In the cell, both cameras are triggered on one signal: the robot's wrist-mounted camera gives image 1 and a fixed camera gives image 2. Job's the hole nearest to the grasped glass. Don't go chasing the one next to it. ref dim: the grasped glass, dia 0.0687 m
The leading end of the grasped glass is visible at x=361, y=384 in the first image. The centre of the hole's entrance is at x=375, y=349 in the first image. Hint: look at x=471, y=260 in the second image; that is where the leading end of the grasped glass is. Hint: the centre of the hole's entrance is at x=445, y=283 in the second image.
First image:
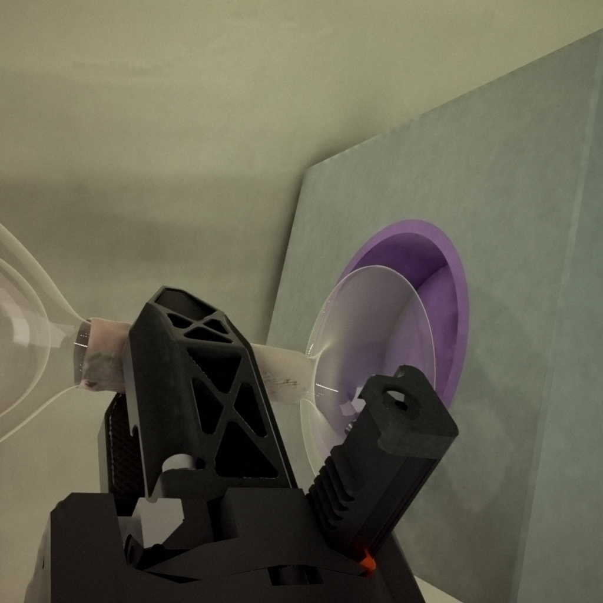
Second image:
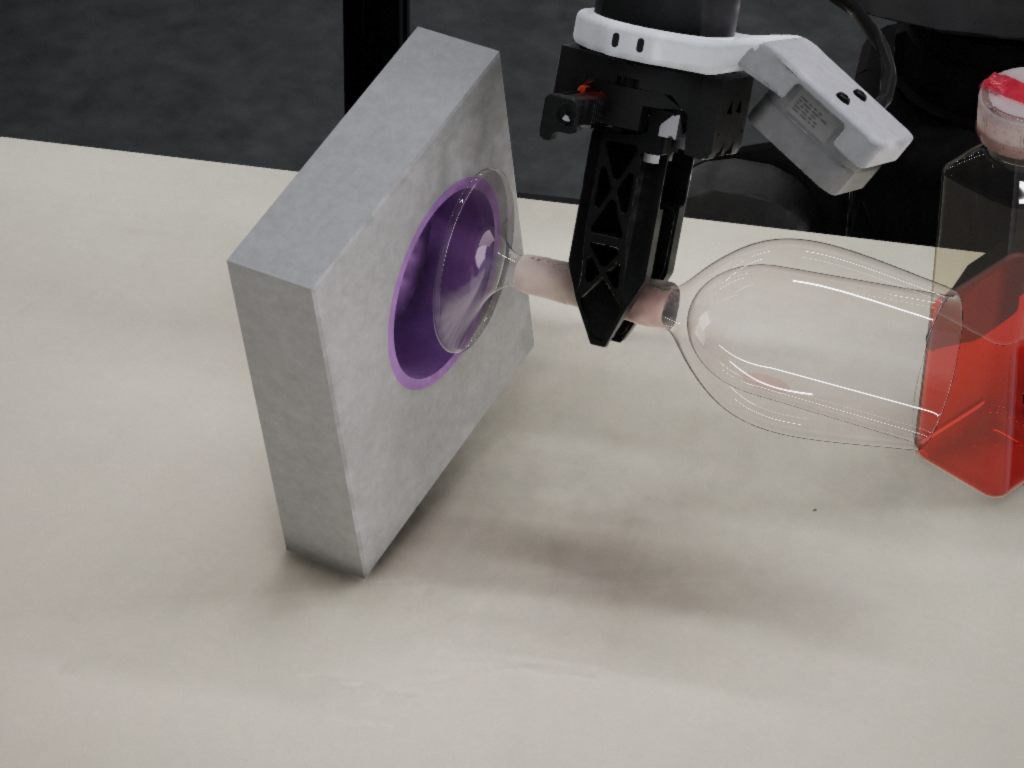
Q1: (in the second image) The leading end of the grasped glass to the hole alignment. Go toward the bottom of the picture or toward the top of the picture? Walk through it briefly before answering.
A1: Leading end at x=471, y=260, hole at x=445, y=283
Gap along the axis ≈ 4.8 mm
Pushed straight in, it lands at x=459, y=256
Its miss has a component of 30.4 px toward the top of the picture
Scale that way ≈ 2.77 px/mm
Offset = 30.4 / 2.77 = 11.0 mm
Answer: down
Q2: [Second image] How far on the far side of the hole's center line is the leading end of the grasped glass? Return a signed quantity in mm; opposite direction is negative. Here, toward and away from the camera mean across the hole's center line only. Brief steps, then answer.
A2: The second image: leading end at x=471, y=260, hole at x=445, y=283
The first image: leading end at x=361, y=384, hole at x=375, y=349
Let g be the gap along the axis, d the offset away from the second image's camera, and s the offset downward in the second image
s ≈ -11.0 mm
In the second image it looks 6.1 mm out along the axis: 0.91 g + 0.41 d = 6.1
In the first image it looks 10.8 mm across the axis (down is positive): 0.72 d - 0.69 s = 10.8
Solving: g = 4.7 mm, d = 4.5 mm
Answer: 4.5
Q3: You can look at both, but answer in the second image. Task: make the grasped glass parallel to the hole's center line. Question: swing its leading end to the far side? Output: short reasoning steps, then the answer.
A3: If it were straight, the grasped glass would be seen about 66° from end-on
It's seen about 70° from end-on
Its tail end leans 70 - 66 = 4° to the far side, so its leading end points to the near side
Answer: yes
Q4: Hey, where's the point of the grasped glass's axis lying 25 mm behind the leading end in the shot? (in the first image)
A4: x=282, y=375
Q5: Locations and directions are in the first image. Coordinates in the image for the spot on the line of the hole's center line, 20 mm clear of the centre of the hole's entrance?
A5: x=317, y=333
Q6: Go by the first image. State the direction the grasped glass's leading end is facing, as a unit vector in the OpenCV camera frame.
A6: [0.89, 0.15, 0.43]
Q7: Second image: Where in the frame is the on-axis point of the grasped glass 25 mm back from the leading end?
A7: x=534, y=275
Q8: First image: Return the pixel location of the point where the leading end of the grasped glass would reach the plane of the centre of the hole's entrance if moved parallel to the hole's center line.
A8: x=375, y=387
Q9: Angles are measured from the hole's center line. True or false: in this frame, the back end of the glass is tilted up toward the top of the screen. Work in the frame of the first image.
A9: False
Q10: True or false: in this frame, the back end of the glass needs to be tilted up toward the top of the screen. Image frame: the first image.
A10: True
